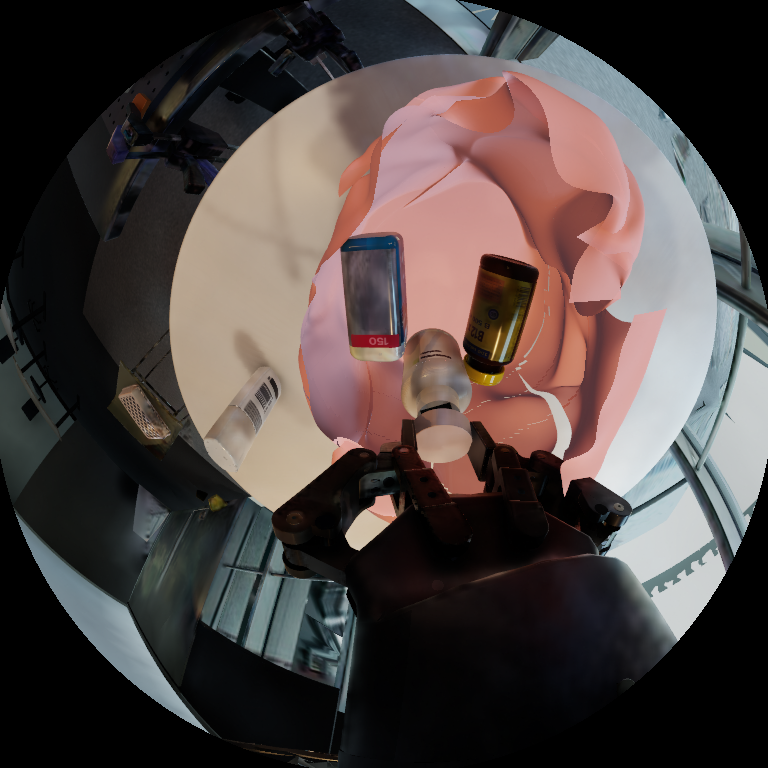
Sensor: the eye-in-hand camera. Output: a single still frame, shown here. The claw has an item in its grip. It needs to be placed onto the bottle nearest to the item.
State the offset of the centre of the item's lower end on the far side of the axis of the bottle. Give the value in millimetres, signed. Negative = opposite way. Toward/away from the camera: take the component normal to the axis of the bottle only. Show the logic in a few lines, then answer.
Leading end at (440, 429), bottle at (439, 417)
Gap along the axis ≈ 13.9 mm
Pushed straight on, it lands at (439, 415)
Its miss has a component of 2.1 px to the near side
Scale that way ≈ 1.08 px/mm
Offset = 2.1 / 1.08 = 1.9 mm
Answer: -1.9
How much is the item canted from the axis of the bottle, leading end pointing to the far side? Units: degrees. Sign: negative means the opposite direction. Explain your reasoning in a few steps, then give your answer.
Leading end at (440, 429)
10 mm back along its center line: (441, 441)
If it were straight, that would be at (441, 441)
The difference has a component of 0.8 px to the far side
At about 1.09 px/mm, that's 0.8 / 1.09 = 0.7 mm
Its tail end leans asin(0.7 / 10) = 4° that way, so its leading end points to the near side
Answer: -4
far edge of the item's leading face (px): (442, 447)
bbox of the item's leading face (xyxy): [410, 408, 470, 447]
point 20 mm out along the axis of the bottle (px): (441, 438)
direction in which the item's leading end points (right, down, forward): [0.09, -0.63, 0.77]
